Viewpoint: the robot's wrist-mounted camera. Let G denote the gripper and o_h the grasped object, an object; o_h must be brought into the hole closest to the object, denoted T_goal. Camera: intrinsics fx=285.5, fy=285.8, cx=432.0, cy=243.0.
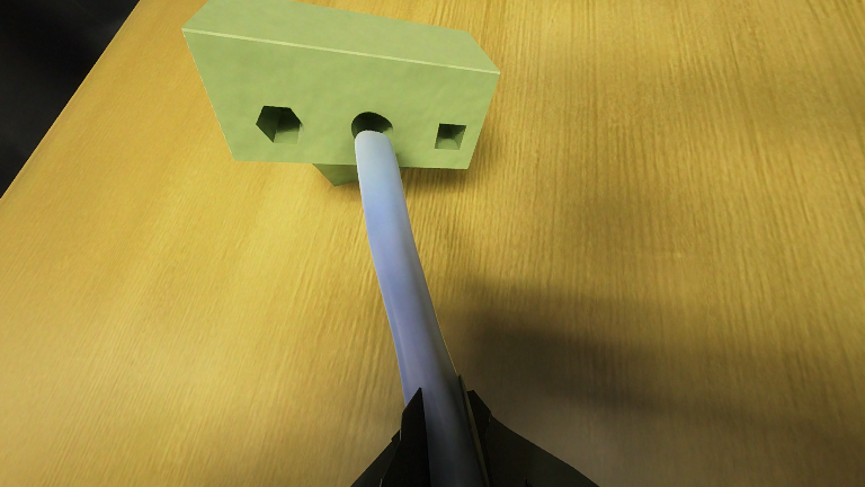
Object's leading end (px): (371, 142)
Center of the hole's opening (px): (372, 132)
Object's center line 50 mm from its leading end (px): (397, 251)
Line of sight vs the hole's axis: 31°
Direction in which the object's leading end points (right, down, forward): [-0.26, -0.83, 0.50]
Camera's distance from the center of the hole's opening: 13.0 cm
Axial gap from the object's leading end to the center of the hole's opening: 11 mm
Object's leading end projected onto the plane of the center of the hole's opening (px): (369, 127)
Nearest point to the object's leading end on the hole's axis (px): (374, 147)
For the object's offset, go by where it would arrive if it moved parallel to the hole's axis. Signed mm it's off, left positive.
1 mm
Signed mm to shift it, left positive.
-1 mm
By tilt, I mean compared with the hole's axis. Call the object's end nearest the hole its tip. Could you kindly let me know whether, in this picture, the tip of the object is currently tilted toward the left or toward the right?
The tip is tilted toward the left.
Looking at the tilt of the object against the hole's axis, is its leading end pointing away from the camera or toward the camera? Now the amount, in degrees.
Toward, 6°
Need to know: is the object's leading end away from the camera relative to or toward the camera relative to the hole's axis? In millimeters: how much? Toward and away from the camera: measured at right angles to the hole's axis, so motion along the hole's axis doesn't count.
Toward, 2 mm
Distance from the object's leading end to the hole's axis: 2 mm
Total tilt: 8°
